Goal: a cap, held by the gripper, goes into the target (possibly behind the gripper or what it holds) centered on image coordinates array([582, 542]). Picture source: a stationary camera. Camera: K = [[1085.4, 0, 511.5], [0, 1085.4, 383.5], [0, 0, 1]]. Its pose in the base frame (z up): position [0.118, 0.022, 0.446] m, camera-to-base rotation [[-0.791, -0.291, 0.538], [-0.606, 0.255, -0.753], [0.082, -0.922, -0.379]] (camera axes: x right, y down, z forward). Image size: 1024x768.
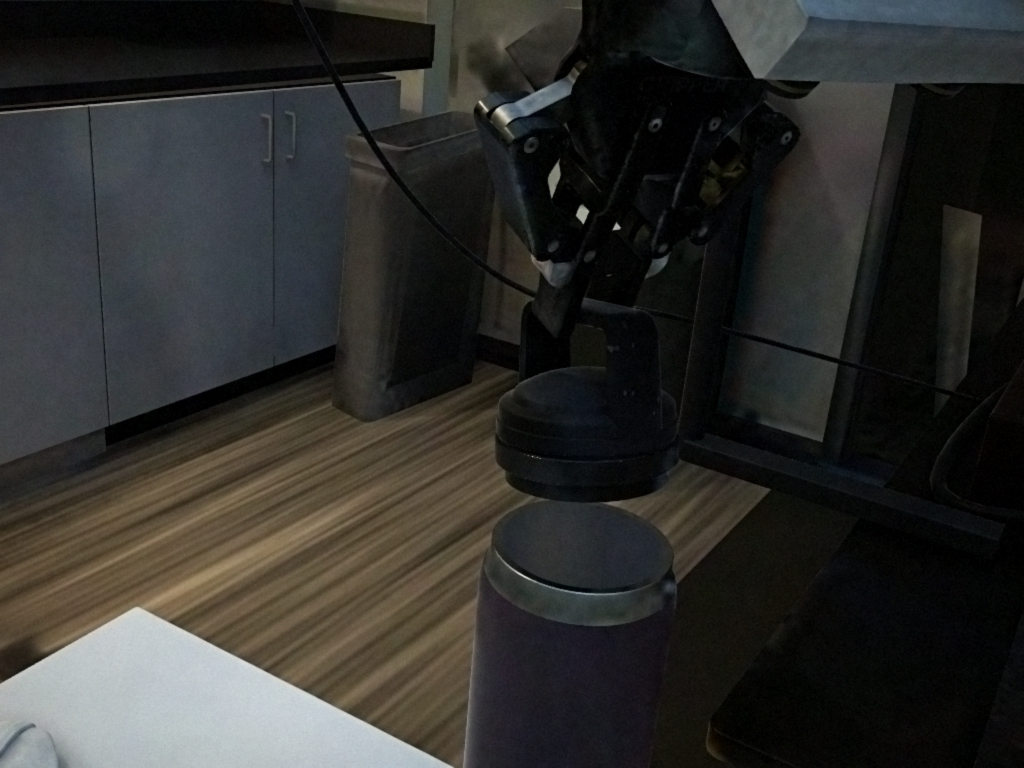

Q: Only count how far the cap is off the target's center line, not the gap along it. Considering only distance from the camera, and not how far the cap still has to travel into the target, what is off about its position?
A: It is too far from the camera
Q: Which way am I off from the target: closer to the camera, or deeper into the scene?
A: Deeper into the scene.
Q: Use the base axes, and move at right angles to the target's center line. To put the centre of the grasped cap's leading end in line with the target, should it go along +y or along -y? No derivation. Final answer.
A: +y
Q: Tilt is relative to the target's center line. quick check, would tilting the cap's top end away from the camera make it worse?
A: yes
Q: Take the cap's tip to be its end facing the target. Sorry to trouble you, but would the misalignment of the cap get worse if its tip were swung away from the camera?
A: No
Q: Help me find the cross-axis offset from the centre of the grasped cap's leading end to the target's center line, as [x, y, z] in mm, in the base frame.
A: [-6.0, 6.6, 0.0]
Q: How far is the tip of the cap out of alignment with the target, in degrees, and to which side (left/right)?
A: 6 degrees, right
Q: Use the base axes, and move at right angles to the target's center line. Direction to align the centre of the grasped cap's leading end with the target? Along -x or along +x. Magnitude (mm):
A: 6.0 mm -x
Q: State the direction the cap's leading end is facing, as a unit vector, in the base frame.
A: [-0.17, 0.06, -0.98]
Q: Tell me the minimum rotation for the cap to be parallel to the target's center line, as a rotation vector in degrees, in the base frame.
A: [-4, -10, 0]
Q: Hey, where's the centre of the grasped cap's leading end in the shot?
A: (586, 474)
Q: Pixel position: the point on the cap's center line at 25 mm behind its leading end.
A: (586, 417)
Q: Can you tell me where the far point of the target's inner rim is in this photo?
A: (587, 504)
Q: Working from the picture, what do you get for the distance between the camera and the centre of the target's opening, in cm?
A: 46.9 cm
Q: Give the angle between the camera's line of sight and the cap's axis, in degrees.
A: 72
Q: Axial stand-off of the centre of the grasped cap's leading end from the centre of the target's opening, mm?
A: 28.1 mm
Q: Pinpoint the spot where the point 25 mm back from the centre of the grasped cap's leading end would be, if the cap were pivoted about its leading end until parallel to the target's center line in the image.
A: (593, 421)
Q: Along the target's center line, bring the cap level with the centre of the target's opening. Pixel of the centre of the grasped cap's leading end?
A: (579, 532)
